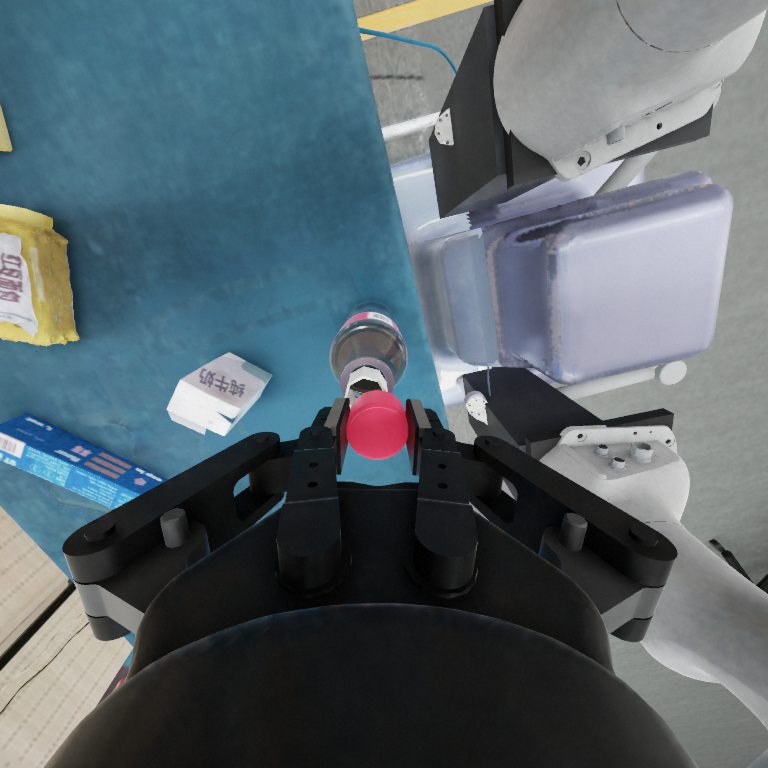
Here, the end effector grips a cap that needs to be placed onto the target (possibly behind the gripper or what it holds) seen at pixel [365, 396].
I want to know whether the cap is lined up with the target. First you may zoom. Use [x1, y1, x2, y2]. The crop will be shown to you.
[320, 330, 450, 460]
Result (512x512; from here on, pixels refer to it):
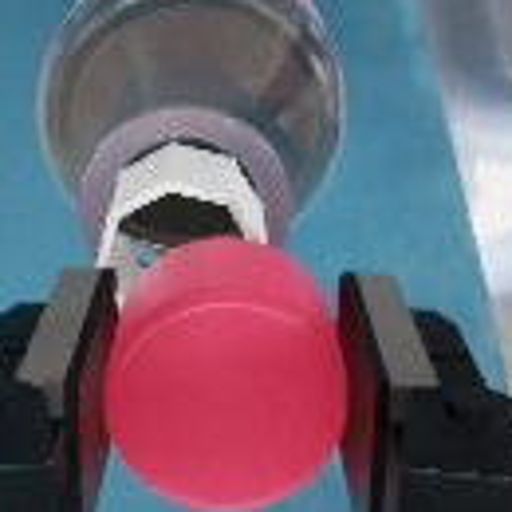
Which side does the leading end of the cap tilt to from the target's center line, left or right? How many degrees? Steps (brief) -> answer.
Leading end at x=225, y=341
20 mm back along its center line: x=226, y=406
If it were straight, that would be at x=226, y=416
The difference has a component of 0.5 px left
At about 8.24 px/mm, that's 0.5 / 8.24 = 0.1 mm
Its tail end leans asin(0.1 / 20) = 0° that way
Final answer: 0°
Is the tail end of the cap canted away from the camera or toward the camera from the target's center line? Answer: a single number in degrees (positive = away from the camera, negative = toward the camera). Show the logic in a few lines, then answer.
If it were straight, the cap would be seen about 27° from end-on
It's seen about 23° from end-on
Its tail end leans 27 - 23 = 4° toward the camera, so its leading end points away from the camera
Final answer: -4
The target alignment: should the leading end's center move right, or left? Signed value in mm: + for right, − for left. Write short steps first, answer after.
Leading end at x=225, y=341, target at x=180, y=262
Gap along the axis ≈ 11.6 mm
Pushed straight on, it lands at x=225, y=305
Its miss has a component of 46.4 px right
Scale that way ≈ 6.91 px/mm
Offset = 46.4 / 6.91 = 6.7 mm
Final answer: -6.7
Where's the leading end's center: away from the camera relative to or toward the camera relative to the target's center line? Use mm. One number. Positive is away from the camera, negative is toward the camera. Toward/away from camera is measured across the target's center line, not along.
6.6
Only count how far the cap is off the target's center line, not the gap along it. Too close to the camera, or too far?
Too far.
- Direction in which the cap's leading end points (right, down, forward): [-0.02, -0.29, 0.96]
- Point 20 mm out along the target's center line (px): x=175, y=323
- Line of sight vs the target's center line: 23°
